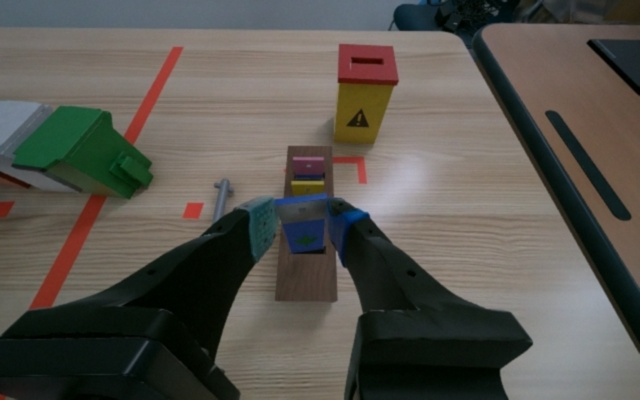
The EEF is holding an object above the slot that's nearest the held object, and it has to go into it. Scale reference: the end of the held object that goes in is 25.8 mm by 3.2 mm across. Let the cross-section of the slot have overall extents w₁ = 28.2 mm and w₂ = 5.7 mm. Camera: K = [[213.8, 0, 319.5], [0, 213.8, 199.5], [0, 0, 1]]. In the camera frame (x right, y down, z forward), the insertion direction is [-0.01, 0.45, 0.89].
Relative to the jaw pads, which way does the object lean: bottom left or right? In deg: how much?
Left, 1°
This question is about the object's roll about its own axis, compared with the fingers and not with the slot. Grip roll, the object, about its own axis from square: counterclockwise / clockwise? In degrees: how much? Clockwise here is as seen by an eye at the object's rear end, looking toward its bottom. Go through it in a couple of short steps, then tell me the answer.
Across its bottom, its midline runs from (290, 251) to (323, 246)
Square in the fingers, that would run from (290, 249) to (323, 249)
So it's rolled about 8° counterclockwise
Answer: Counterclockwise, 8°
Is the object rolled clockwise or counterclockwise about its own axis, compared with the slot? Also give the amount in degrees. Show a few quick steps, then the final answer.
Across its bottom, its midline runs from (290, 251) to (323, 246)
Matched to the slot, that would run from (290, 249) to (323, 249)
So it's rolled about 8° counterclockwise
Answer: Counterclockwise, 8°
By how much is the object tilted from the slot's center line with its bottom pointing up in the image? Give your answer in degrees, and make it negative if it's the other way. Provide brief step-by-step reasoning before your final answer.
Bottom at (307, 249)
50 mm back along its center line: (303, 221)
If it were straight, that would be at (303, 228)
The difference has a component of 6.4 px up in the image
At about 1.6 px/mm, that's 6.4 / 1.6 = 4.0 mm
Its rear end leans asin(4.0 / 50) = 5° that way, so its bottom points down in the image
Answer: -5
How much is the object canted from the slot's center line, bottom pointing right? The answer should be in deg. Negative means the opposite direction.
0
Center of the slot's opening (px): (307, 250)
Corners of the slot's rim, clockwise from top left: (289, 246), (325, 246), (325, 254), (289, 254)
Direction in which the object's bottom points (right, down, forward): [-0.01, 0.52, 0.85]
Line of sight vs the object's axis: 19°
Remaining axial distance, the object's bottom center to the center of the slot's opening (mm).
Hard to tell when looking along the axis: about 0 to 6 mm. A side view would help.
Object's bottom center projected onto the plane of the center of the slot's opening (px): (307, 250)
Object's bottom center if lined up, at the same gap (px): (307, 249)
